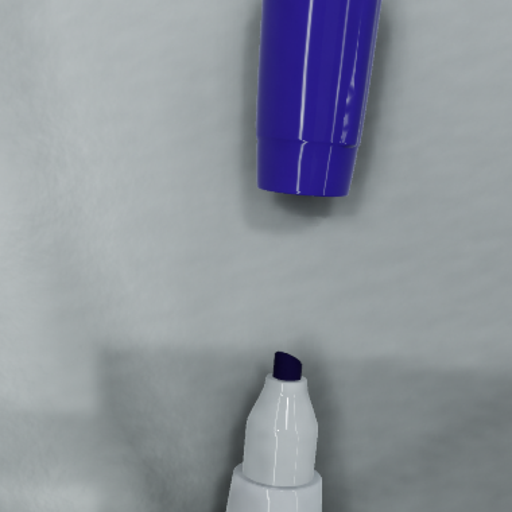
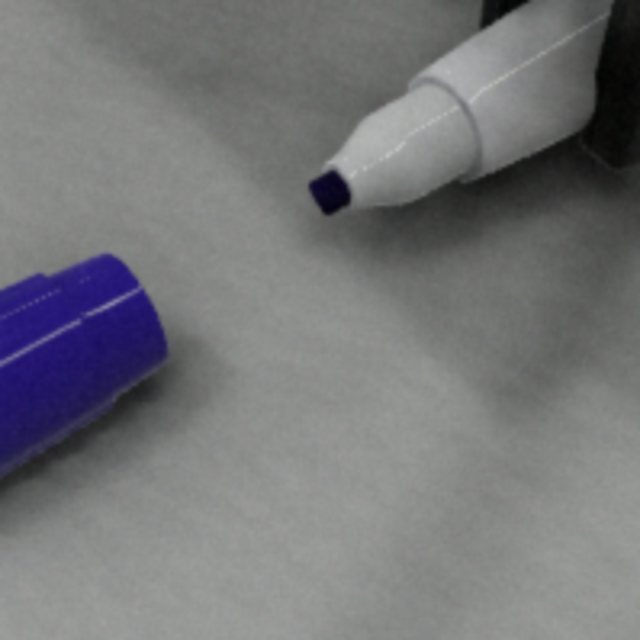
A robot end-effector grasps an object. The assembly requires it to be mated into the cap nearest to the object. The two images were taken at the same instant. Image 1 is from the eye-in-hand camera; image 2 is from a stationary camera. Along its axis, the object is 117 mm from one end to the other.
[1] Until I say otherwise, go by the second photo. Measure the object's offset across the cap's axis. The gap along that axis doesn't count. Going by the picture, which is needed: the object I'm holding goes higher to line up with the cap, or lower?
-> lower
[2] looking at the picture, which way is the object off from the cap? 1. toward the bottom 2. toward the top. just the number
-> 2
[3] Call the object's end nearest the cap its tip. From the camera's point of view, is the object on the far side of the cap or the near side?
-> The near side
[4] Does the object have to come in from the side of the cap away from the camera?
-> No
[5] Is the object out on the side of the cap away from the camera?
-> No
